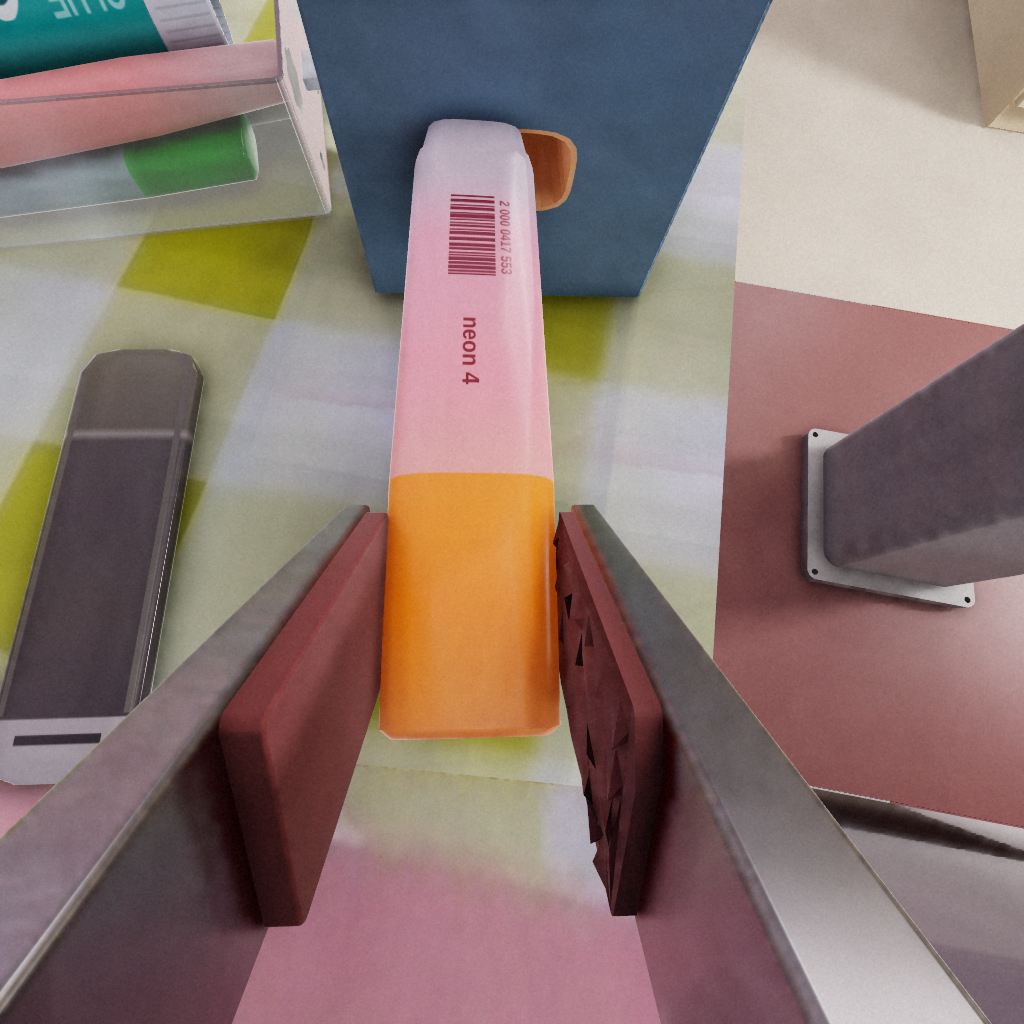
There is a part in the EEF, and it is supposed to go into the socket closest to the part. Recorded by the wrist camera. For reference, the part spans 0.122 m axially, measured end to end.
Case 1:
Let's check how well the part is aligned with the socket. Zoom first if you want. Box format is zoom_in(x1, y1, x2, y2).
zoom_in(90, 0, 690, 600)
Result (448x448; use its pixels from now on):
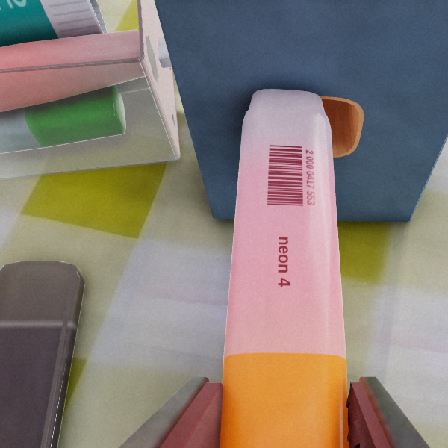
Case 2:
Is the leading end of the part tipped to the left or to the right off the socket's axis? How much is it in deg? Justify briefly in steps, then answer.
Leading end at [287, 107]
50 mm back along its center line: [286, 237]
If it were straight, that would be at [290, 249]
The difference has a component of 2.8 px to the left
At about 3.87 px/mm, that's 2.8 / 3.87 = 0.7 mm
Its tail end leans asin(0.7 / 50) = 1° that way, so its leading end points to the right
Final answer: 1° right
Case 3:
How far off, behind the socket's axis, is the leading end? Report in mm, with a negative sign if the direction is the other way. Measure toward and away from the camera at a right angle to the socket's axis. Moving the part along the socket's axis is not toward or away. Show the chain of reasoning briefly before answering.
Leading end at [287, 107], socket at [310, 129]
Gap along the axis ≈ 1.5 mm
Pushed straight in, it lands at [287, 104]
Its miss has a component of 25.3 px toward the viewer
Scale that way ≈ 3.08 px/mm
Offset = 25.3 / 3.08 = 8.2 mm
Final answer: -8.2
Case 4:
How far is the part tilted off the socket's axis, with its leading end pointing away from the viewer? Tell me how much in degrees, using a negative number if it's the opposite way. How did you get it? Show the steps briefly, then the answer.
Leading end at [287, 107]
50 mm back along its center line: [286, 237]
If it were straight, that would be at [290, 249]
The difference has a component of 11.2 px toward the viewer
At about 2.49 px/mm, that's 11.2 / 2.49 = 4.5 mm
Its tail end leans asin(4.5 / 50) = 5° that way, so its leading end points away from the viewer
Final answer: 5
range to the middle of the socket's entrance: 14.6 cm
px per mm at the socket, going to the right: 3.1
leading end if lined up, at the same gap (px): [310, 132]
